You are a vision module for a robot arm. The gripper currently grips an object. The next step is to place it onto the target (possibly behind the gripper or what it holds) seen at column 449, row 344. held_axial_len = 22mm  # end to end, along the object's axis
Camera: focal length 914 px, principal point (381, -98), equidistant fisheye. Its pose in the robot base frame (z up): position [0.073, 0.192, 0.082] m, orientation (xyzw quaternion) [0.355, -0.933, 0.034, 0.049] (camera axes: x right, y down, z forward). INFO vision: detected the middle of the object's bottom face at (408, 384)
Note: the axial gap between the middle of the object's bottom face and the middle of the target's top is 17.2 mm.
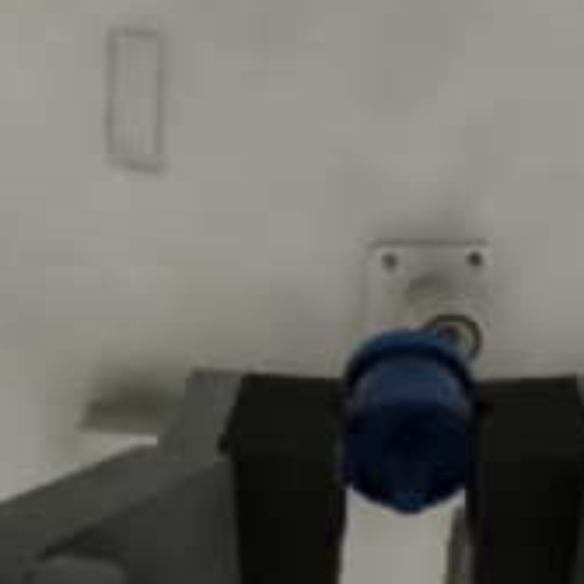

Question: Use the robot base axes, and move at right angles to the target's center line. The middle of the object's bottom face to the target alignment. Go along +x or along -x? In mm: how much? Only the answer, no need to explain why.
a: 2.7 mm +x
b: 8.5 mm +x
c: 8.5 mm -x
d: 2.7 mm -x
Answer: c
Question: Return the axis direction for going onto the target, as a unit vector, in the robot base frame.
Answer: [0.00, 0.00, -1.00]
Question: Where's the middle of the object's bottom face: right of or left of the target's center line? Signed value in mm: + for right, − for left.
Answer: -6.3
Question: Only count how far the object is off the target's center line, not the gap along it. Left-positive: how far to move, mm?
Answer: -6.3 mm
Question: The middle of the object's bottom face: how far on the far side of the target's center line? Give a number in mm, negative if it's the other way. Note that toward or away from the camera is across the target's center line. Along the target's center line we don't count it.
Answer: -6.2
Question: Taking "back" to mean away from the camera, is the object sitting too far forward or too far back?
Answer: too far forward
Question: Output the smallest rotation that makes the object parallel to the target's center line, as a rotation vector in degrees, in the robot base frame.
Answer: [6, -6, 0]
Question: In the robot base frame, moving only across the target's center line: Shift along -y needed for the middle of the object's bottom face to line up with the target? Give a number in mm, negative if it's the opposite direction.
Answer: 2.4
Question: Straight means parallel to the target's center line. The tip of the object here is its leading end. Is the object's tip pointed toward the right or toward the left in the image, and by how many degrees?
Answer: Toward the right, 8°
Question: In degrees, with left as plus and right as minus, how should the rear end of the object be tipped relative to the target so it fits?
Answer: -8°
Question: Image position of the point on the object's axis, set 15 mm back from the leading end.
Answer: (408, 458)
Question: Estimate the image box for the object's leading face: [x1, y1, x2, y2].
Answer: [341, 327, 474, 438]
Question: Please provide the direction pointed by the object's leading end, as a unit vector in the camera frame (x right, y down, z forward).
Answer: [0.03, 0.02, 1.00]
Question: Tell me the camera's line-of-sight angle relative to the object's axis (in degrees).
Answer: 29
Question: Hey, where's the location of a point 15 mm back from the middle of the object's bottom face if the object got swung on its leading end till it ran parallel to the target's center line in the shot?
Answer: (430, 456)
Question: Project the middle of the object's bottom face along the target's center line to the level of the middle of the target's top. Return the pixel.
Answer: (388, 321)
